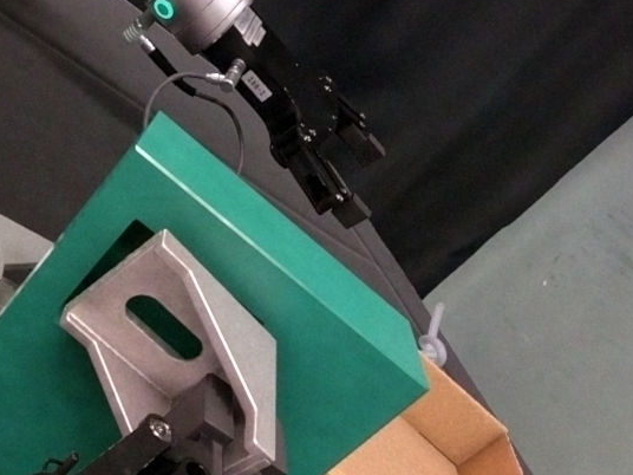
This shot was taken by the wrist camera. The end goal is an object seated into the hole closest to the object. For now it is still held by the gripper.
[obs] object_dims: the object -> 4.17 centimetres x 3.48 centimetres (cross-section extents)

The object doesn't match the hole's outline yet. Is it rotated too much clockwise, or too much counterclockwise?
It's rotated too much clockwise.
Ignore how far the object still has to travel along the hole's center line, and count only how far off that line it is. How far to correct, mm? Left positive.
3.0 mm
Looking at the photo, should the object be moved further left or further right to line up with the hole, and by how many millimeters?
Further left, 3.0 mm
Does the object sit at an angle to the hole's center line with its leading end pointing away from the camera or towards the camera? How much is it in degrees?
towards, 9 degrees
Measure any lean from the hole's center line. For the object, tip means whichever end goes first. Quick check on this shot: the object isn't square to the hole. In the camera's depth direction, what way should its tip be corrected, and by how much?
Away from the camera, 9°
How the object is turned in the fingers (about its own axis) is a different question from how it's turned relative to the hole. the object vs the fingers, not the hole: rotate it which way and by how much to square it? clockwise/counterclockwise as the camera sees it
counterclockwise, 8°
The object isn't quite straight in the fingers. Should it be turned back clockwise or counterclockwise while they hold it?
It should be turned back counterclockwise, 8 degrees.
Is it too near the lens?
Yes
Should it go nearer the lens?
No
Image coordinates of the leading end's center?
(173, 319)
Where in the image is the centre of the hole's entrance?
(159, 323)
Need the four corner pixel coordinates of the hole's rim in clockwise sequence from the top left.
(135, 217), (272, 327), (180, 416), (49, 318)
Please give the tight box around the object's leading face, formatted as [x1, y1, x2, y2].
[109, 261, 234, 371]
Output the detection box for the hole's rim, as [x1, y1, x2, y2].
[49, 217, 272, 416]
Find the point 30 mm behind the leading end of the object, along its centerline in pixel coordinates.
(154, 404)
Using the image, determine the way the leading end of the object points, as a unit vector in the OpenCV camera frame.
[0.12, -0.59, 0.80]
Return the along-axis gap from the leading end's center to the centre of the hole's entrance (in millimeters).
3.2 mm
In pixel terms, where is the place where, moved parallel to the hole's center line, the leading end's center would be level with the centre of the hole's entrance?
(175, 313)
